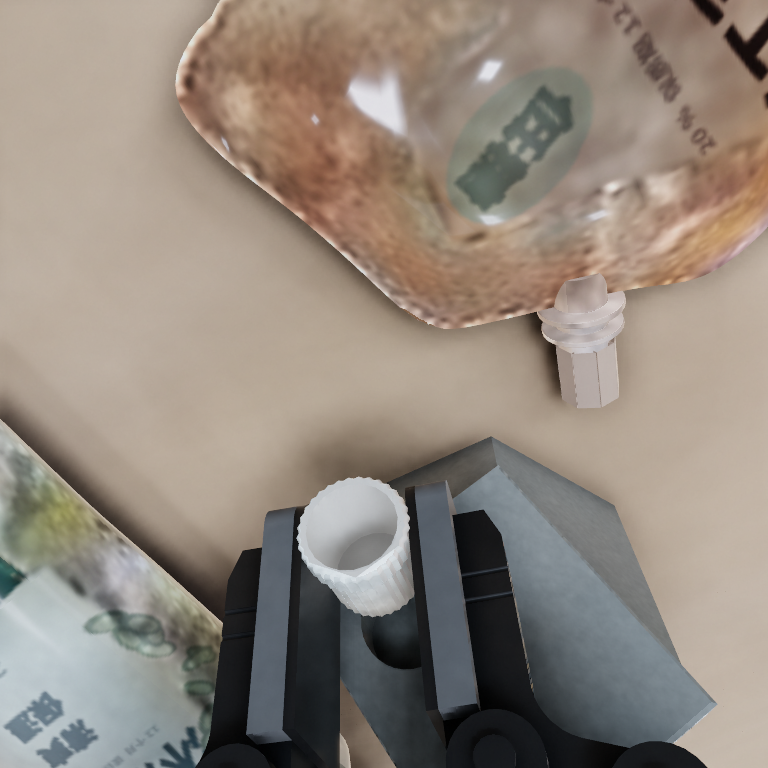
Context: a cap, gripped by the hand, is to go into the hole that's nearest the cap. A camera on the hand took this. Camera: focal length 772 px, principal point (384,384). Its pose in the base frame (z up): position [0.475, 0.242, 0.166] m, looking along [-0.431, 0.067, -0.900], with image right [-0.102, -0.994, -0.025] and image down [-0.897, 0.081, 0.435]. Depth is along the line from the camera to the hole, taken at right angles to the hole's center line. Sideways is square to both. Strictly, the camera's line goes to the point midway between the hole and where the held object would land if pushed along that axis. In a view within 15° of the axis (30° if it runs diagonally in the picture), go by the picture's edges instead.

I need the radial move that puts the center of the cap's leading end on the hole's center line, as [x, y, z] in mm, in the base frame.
[-2.0, -2.1, 3.5]
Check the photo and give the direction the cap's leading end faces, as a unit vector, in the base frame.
[-0.89, -0.12, -0.43]
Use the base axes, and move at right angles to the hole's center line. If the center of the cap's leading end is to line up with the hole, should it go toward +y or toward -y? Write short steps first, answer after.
Move to the right ≈ -0.1 mm, along [0.32, -0.88, -0.36]
Move away from the viewer ≈ -4.6 mm, along [0.44, 0.47, -0.77]
y: -0.1 × -0.88 + -4.6 × 0.47 = -2.1 mm
Answer: -y
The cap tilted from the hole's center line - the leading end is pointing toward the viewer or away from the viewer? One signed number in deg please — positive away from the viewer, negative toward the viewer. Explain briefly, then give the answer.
If it were straight, the cap would be seen about 21° from end-on
It's seen about 28° from end-on
Its rear end leans 28 - 21 = 7° away from the viewer, so its leading end points toward the viewer
Answer: -7
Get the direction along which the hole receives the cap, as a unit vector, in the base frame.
[-0.84, -0.08, -0.53]
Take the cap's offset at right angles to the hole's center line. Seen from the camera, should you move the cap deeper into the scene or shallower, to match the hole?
Shallower
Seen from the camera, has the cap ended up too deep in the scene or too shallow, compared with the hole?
Too deep
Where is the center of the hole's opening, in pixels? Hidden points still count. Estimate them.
(406,620)
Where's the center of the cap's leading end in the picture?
(378,573)
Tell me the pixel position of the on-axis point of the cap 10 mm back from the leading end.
(364,548)
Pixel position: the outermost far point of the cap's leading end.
(357,538)
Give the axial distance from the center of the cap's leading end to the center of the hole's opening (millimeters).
15.6
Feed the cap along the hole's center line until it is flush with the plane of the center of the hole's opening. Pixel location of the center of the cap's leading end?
(394,599)
